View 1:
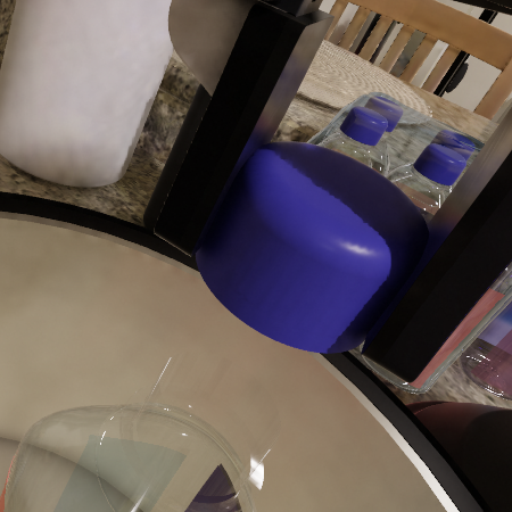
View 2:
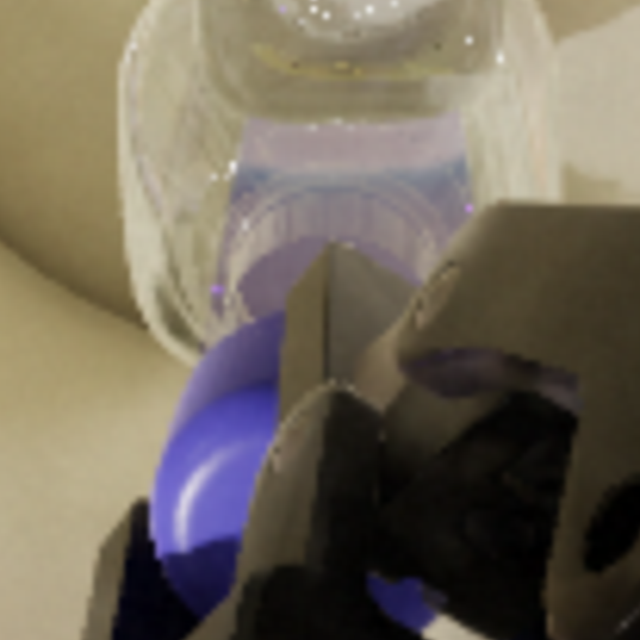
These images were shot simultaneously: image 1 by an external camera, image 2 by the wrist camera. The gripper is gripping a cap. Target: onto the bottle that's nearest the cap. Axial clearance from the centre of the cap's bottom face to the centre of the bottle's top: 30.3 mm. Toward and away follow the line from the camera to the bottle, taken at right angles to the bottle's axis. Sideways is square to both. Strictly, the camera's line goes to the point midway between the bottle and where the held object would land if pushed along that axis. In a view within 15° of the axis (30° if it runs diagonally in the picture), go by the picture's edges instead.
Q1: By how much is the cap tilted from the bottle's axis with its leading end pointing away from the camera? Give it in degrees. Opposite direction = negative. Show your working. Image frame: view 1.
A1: If it were straight, the cap would be seen about 61° from end-on
It's seen about 57° from end-on
Its tail end leans 61 - 57 = 4° toward the camera, so its leading end points away from the camera
So: 4
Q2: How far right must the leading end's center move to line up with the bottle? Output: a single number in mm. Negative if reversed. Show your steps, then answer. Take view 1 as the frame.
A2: Leading end at (281, 281), bottle at (220, 399)
Gap along the axis ≈ 30.3 mm
Pushed straight on, it lands at (209, 396)
Its miss has a component of 10.8 px left
Scale that way ≈ 5.34 px/mm
Offset = 10.8 / 5.34 = 2.0 mm
So: 2.0
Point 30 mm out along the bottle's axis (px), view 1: (293, 286)
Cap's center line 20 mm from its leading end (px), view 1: (342, 186)
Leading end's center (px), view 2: (325, 445)
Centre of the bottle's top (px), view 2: (329, 334)
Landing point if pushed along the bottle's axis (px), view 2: (332, 317)
